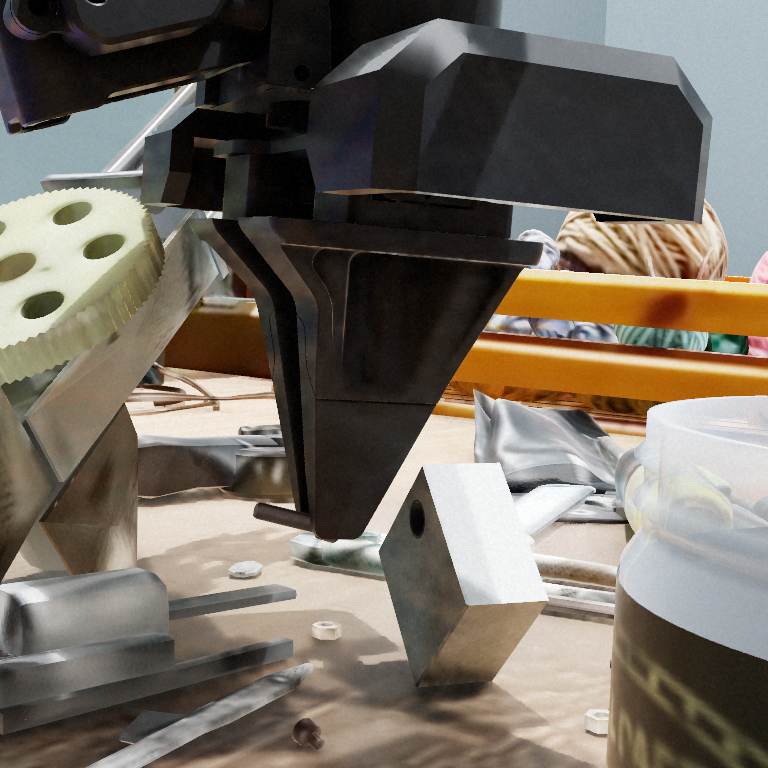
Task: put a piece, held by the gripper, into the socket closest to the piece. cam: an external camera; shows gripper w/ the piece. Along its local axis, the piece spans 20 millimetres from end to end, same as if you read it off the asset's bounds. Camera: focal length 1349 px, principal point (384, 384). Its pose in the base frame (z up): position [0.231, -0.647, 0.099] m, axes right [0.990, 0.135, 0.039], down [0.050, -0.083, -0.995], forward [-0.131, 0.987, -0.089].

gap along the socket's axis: 19.6 mm
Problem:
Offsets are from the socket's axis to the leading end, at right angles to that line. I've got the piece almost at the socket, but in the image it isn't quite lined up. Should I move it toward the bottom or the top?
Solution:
top
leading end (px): (338, 529)
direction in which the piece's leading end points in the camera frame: [0.91, 0.25, 0.34]
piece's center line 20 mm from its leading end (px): (256, 510)
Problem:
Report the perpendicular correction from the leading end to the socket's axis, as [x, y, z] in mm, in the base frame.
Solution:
[0.0, 0.0, 1.8]
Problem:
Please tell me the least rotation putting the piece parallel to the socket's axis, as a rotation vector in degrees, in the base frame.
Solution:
[7, -12, 3]
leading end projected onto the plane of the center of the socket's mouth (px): (416, 526)
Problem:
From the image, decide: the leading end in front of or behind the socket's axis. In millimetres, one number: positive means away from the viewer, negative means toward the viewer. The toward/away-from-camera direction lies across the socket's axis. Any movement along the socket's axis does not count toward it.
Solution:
0.4
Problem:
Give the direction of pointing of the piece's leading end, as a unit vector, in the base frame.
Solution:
[0.87, 0.43, -0.25]
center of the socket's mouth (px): (417, 519)
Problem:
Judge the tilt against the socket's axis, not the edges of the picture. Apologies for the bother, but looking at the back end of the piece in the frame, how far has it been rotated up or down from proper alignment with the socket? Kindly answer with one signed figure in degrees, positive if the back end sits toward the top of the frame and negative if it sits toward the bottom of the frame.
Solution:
+15°
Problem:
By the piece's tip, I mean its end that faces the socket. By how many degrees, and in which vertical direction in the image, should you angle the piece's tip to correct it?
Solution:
15° up
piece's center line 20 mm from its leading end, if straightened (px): (254, 533)
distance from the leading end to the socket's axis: 1.8 mm
